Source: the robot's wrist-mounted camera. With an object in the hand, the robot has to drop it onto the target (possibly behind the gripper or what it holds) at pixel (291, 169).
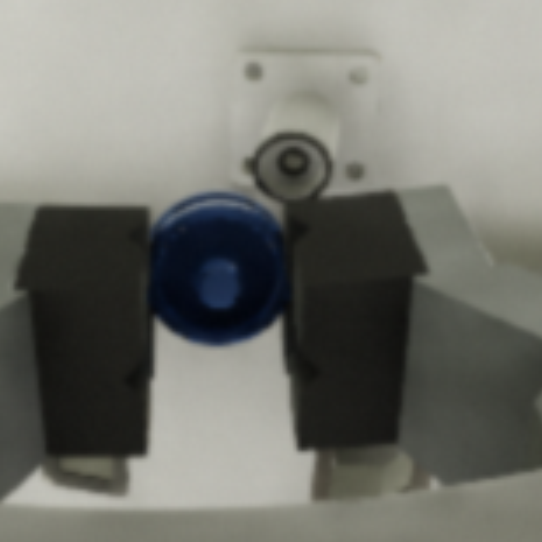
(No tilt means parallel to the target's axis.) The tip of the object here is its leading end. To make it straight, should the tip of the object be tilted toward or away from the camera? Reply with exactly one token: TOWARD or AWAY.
TOWARD
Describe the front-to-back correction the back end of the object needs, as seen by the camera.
Leaning away from the camera
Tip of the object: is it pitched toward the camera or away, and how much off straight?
Away, 23°
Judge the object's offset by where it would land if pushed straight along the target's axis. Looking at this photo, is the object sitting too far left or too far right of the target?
It's sitting too far left.
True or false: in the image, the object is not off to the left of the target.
False
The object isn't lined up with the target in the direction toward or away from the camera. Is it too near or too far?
Too far
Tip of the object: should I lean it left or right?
Right.
